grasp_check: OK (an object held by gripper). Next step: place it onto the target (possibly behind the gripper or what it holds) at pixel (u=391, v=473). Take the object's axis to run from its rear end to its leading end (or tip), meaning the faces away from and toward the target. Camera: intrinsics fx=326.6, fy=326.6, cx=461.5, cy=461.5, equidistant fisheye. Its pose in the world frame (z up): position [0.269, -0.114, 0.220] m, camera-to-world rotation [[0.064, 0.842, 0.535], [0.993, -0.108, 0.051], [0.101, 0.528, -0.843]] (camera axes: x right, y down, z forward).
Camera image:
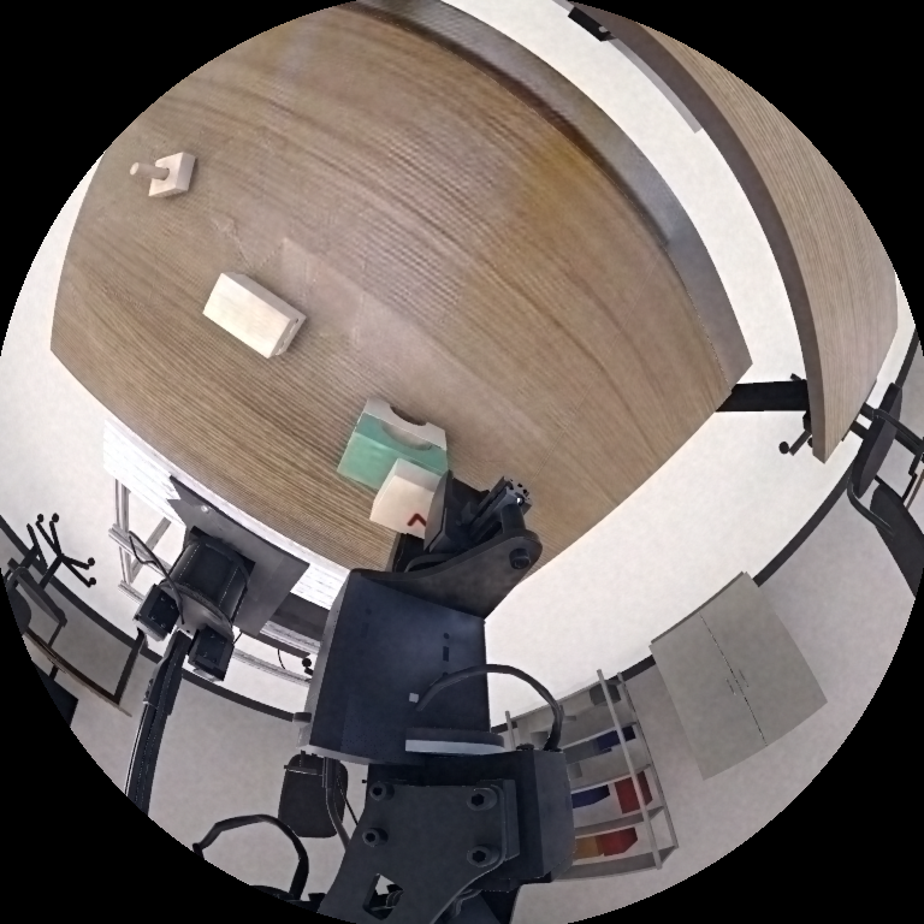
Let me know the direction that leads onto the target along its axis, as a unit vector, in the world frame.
[0.00, 0.00, -1.00]

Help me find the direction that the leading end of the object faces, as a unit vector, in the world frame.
[-0.01, 0.05, -1.00]

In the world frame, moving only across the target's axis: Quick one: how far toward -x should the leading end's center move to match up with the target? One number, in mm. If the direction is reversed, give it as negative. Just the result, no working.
-2.9

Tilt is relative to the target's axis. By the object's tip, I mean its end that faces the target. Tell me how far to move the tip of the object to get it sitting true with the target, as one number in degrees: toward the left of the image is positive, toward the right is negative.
3°

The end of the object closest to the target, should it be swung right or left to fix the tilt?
It should be swung left.

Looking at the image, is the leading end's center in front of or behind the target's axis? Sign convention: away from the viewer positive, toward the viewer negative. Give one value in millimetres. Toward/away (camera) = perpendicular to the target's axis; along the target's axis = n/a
-7.7

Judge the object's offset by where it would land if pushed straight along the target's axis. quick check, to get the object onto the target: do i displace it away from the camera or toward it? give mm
away from the camera, 7.7 mm

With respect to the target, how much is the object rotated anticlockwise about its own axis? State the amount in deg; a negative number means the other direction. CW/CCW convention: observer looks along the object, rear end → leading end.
0

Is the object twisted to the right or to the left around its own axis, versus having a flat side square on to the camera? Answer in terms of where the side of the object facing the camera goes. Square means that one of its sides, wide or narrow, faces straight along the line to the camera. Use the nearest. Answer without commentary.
Right

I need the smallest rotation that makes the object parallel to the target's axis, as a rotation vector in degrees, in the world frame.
[-3, -1, 0]

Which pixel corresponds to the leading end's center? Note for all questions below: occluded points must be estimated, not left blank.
(441, 503)

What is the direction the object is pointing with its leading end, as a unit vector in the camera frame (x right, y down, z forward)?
[-0.05, -0.54, 0.84]

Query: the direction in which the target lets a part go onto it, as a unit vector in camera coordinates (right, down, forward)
[-0.10, -0.53, 0.84]

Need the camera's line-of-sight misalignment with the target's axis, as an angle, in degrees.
34°

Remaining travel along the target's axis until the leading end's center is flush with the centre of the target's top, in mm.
35.7 mm

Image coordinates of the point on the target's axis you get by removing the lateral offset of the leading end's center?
(386, 513)

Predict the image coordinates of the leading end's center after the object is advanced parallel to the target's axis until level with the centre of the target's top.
(438, 464)
